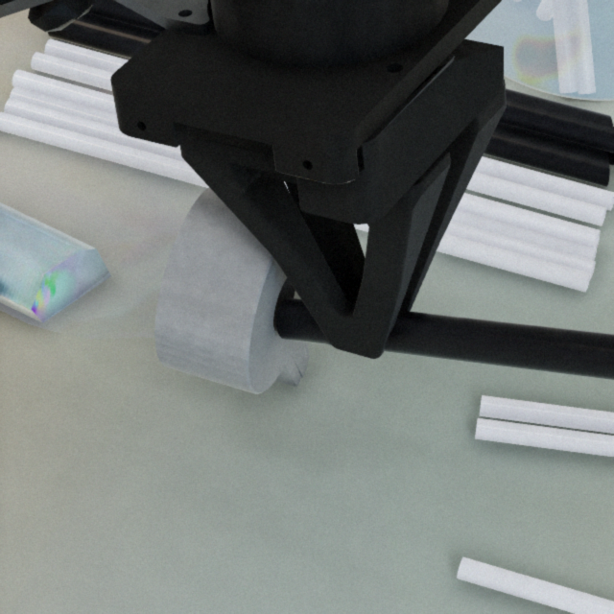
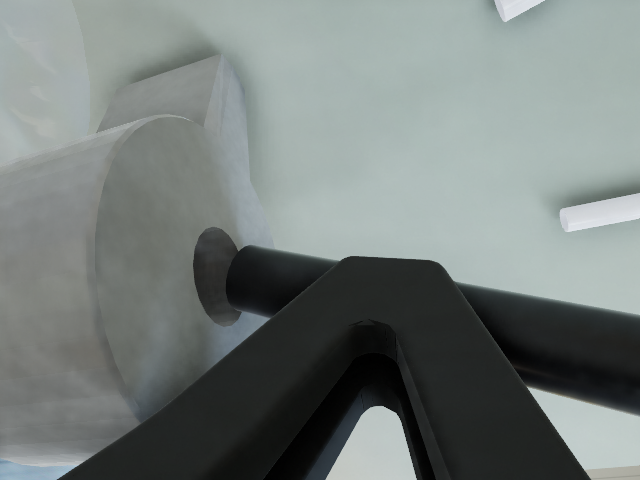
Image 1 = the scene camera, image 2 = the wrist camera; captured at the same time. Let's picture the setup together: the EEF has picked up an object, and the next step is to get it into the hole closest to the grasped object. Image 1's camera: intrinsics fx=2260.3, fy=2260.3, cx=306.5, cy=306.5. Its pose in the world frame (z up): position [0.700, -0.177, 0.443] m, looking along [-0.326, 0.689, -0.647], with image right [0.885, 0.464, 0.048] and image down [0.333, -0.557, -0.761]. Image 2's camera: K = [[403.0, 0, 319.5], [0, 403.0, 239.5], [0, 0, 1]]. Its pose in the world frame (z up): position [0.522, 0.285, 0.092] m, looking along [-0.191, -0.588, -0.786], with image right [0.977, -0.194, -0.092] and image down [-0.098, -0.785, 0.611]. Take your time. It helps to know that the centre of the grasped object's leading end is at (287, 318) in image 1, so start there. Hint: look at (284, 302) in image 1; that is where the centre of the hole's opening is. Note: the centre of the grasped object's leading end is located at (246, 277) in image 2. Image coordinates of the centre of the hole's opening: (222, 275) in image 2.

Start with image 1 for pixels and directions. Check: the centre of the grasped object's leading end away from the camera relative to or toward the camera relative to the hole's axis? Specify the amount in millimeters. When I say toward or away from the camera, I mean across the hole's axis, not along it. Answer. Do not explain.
toward, 0.8 mm
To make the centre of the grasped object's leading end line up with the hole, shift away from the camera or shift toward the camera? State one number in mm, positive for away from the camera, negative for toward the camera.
0.8
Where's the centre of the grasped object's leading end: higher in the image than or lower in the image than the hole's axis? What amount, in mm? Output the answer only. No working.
lower, 4.0 mm
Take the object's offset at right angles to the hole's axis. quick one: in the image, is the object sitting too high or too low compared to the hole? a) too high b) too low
b
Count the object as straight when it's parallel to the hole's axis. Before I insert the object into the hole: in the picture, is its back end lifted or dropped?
Lifted
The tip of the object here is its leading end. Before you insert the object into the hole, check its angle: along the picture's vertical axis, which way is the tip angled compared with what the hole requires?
Down
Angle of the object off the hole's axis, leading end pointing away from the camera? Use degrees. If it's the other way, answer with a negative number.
19.5
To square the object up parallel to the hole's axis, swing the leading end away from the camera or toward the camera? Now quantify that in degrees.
toward, 19.5°
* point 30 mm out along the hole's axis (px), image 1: (388, 332)
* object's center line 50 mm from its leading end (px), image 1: (446, 337)
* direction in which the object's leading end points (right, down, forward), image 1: [-0.83, -0.09, 0.55]
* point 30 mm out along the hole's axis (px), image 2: (407, 242)
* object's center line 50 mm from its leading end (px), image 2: (591, 354)
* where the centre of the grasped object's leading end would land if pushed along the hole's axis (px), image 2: (234, 279)
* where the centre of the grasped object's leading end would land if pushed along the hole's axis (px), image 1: (279, 316)
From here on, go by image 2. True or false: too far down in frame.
True
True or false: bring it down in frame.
False
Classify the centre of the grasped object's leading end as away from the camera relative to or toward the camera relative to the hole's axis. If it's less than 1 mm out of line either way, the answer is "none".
away
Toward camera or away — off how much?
3.9 mm away from the camera.
